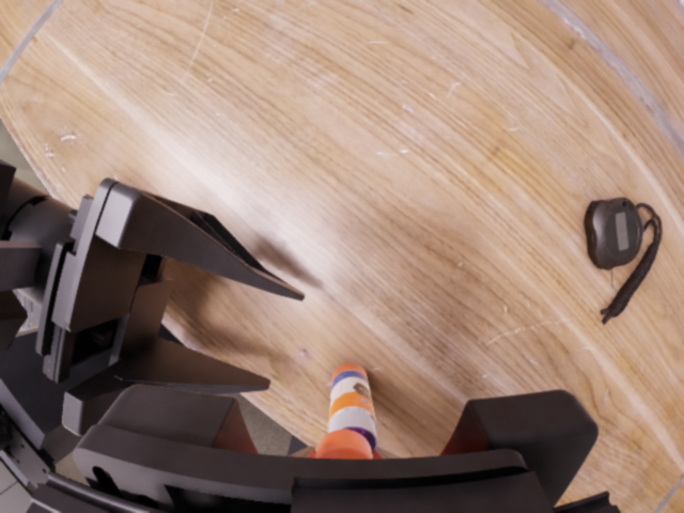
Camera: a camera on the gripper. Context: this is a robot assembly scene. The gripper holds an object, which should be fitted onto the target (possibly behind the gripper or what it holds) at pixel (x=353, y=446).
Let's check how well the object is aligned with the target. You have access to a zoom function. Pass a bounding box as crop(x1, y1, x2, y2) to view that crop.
crop(280, 383, 410, 513)
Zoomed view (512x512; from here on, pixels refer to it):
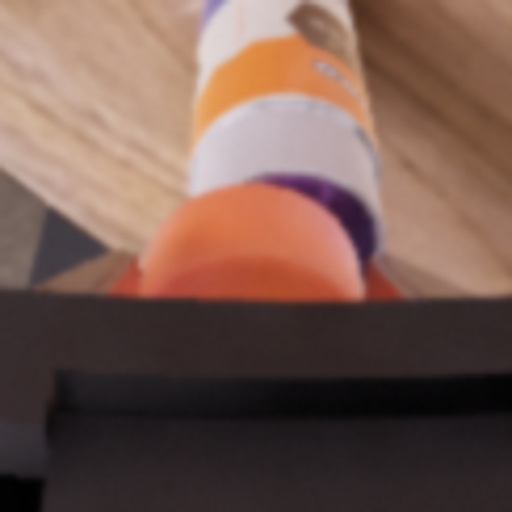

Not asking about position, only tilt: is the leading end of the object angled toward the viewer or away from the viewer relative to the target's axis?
Away

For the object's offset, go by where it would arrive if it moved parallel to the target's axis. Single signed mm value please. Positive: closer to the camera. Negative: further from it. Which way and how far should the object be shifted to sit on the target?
1.4

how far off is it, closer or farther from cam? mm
farther, 1.4 mm

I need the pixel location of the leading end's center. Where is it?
(250, 280)

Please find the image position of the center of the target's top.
(289, 249)

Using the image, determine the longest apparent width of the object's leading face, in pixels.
218

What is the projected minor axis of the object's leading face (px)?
189

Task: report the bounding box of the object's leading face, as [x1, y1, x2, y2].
[141, 182, 359, 372]

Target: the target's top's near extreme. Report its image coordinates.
(287, 168)

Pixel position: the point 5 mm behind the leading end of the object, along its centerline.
(250, 296)

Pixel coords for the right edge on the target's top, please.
(386, 244)

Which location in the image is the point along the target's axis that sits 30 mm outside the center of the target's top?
(298, 387)

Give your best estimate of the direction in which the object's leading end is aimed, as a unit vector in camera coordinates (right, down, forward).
[0.00, 0.15, 0.99]

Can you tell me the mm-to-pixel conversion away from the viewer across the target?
6.4

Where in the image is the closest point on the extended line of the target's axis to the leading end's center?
(291, 270)

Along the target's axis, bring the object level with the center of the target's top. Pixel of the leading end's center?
(250, 259)

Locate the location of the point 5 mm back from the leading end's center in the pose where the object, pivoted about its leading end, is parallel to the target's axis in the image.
(250, 302)
